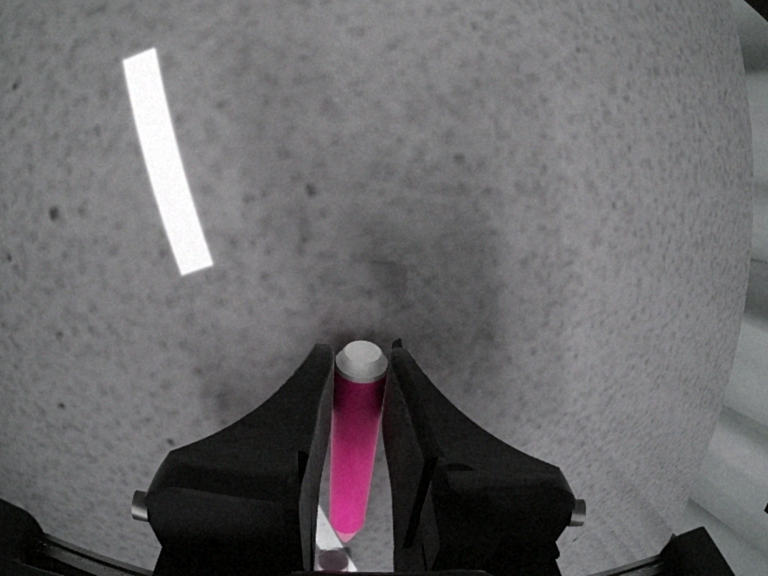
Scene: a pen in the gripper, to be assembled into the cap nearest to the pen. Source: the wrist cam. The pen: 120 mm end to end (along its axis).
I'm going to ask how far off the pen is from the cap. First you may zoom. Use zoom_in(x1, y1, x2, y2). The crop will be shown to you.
zoom_in(290, 460, 400, 570)
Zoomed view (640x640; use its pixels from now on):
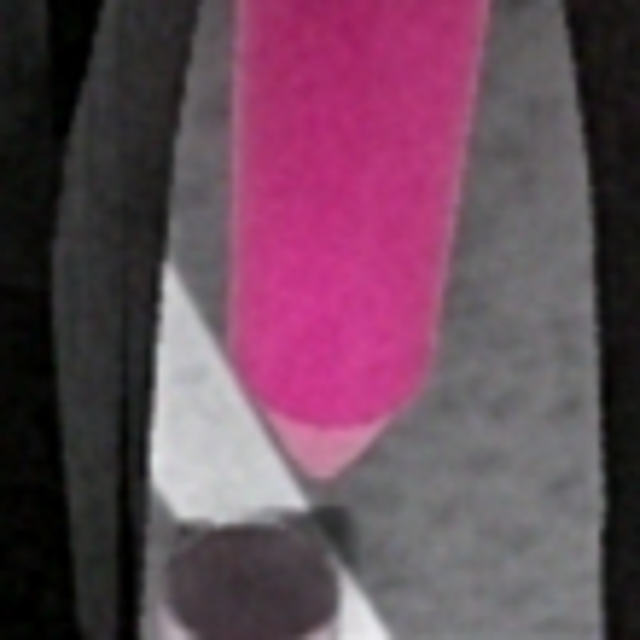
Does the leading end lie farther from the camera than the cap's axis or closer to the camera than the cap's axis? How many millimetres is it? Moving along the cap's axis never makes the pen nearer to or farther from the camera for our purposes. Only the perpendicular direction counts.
2 mm farther
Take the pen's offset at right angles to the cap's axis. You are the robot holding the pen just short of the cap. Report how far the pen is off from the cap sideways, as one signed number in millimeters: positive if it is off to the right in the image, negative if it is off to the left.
+6 mm
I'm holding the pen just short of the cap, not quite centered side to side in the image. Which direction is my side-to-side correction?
Leftward.
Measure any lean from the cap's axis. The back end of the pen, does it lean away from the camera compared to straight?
No
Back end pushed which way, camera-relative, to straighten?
Away from the camera.
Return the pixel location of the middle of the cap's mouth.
(250, 588)
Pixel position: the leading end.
(320, 464)
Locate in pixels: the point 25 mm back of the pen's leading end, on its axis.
(332, 330)
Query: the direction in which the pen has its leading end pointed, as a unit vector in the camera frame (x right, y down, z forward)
[-0.11, 0.88, 0.47]
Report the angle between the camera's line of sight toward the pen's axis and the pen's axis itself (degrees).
26
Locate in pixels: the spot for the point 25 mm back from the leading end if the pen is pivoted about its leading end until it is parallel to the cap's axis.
(330, 279)
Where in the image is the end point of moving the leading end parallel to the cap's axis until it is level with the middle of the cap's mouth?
(315, 571)
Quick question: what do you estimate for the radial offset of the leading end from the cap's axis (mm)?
6
